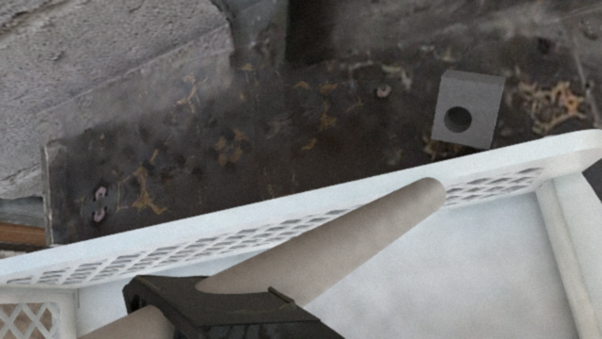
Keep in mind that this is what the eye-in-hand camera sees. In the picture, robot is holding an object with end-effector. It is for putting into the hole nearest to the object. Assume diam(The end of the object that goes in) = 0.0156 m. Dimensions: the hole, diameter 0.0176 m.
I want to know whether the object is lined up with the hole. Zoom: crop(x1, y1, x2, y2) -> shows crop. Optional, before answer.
crop(320, 60, 570, 310)
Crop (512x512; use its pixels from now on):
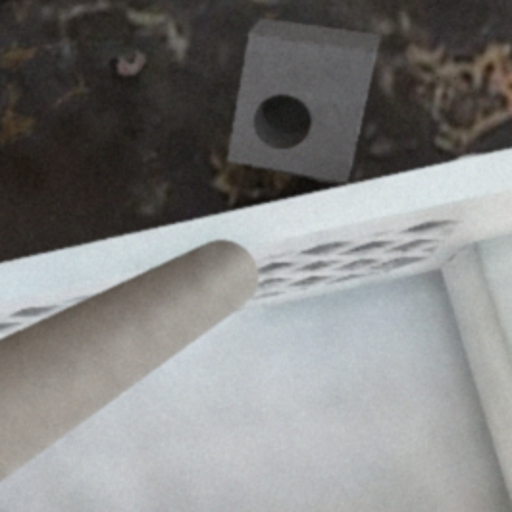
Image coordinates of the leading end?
(223, 275)
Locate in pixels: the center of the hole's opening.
(282, 122)
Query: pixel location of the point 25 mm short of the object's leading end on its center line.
(189, 294)
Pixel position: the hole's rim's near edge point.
(294, 97)
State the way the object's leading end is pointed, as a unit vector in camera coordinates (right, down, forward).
[0.48, -0.12, 0.87]
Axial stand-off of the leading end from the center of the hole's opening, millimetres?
122.0 mm
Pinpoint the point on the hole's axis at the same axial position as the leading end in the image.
(212, 261)
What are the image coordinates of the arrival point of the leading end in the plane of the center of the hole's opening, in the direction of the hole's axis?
(289, 131)
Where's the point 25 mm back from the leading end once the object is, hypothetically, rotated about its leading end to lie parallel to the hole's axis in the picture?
(201, 322)
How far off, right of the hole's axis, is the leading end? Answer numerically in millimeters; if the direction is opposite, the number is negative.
3.3
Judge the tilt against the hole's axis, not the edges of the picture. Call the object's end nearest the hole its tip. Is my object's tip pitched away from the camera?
Yes.
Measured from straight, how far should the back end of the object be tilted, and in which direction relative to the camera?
9°, away from the camera
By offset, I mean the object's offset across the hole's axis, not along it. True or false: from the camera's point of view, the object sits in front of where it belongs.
False
